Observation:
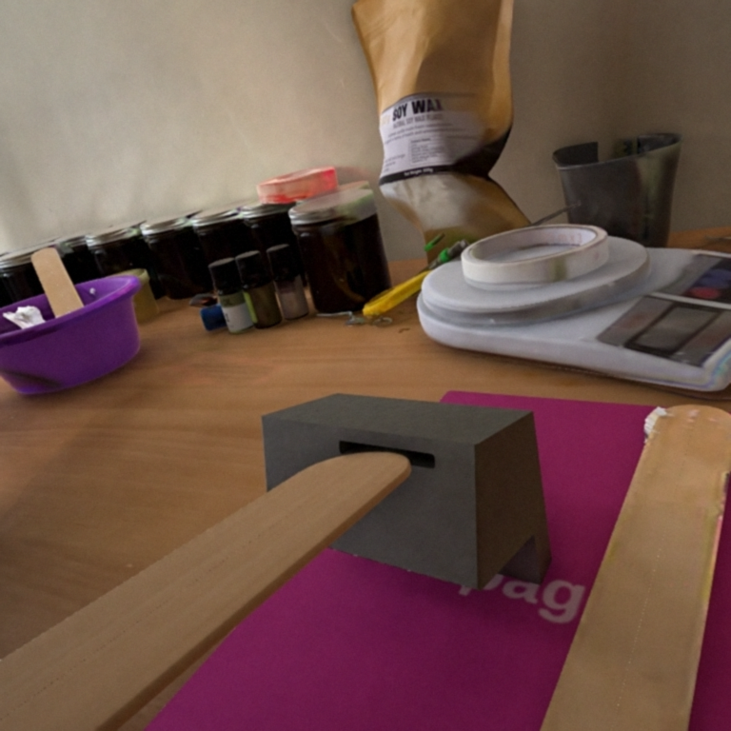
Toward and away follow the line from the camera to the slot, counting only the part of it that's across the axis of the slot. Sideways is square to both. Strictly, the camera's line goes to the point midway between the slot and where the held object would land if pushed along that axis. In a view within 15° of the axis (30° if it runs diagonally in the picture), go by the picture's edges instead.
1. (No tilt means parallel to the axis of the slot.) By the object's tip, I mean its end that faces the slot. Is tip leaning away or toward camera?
away

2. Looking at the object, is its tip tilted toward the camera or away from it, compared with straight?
away

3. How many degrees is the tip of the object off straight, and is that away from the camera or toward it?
2°, away from the camera

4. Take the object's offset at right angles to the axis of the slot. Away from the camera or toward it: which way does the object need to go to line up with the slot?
away

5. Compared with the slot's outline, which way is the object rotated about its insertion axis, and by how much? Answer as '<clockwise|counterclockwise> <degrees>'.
counterclockwise 7

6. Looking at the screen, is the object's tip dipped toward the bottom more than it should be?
No

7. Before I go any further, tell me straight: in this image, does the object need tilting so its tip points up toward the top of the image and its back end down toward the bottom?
No

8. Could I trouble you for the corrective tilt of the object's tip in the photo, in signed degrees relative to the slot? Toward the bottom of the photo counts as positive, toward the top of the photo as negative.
+6°
